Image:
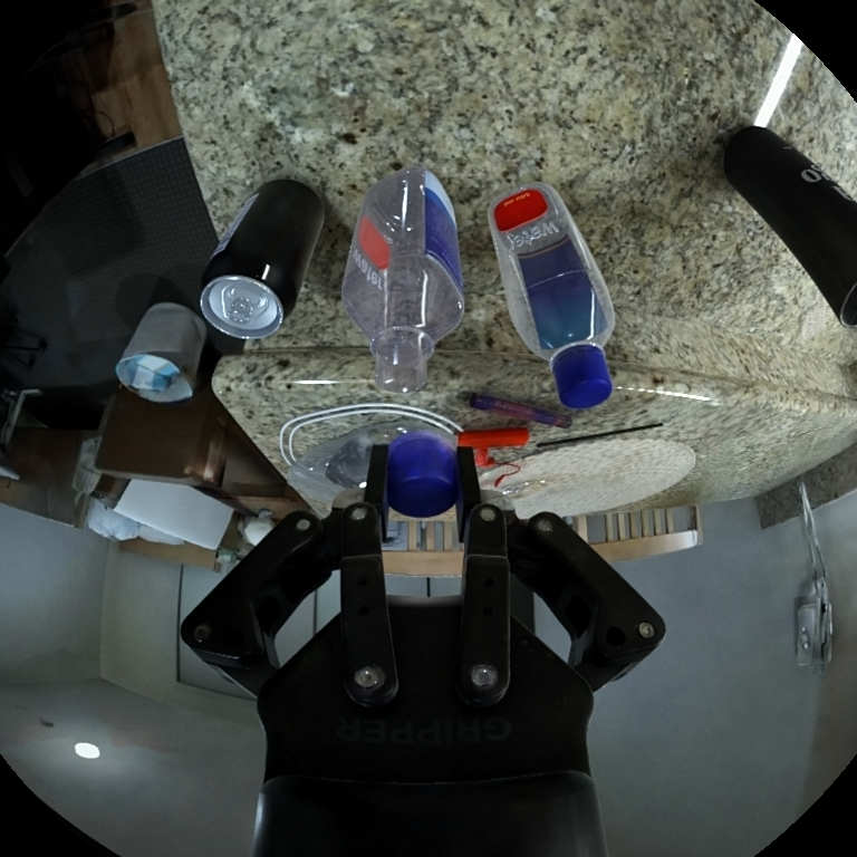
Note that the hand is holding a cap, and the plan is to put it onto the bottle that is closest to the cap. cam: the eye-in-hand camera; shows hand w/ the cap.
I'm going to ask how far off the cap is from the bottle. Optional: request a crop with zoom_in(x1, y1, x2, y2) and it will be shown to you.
zoom_in(260, 320, 510, 570)
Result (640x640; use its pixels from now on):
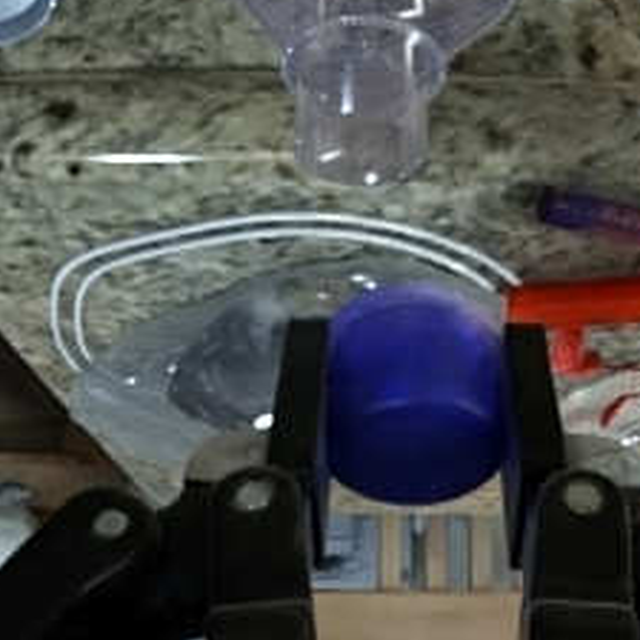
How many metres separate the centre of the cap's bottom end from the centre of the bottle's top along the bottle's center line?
0.0392 m
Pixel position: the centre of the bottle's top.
x=360, y=150
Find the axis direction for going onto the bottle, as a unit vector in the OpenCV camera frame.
[-0.01, -0.89, 0.45]
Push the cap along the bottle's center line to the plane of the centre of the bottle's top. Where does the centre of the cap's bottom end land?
x=412, y=155
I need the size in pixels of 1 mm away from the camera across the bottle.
3.0
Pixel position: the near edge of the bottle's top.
x=359, y=110
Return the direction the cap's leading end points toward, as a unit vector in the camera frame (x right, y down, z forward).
[-0.02, -0.67, 0.74]
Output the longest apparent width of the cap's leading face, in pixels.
181 px
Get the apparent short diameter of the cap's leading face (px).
124 px
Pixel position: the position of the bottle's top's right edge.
x=428, y=151
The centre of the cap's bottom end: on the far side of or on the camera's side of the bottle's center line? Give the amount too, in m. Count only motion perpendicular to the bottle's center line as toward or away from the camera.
far side, 0.0012 m
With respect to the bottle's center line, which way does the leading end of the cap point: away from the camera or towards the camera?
away
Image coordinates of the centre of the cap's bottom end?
x=412, y=348
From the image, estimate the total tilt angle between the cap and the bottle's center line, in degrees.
21°
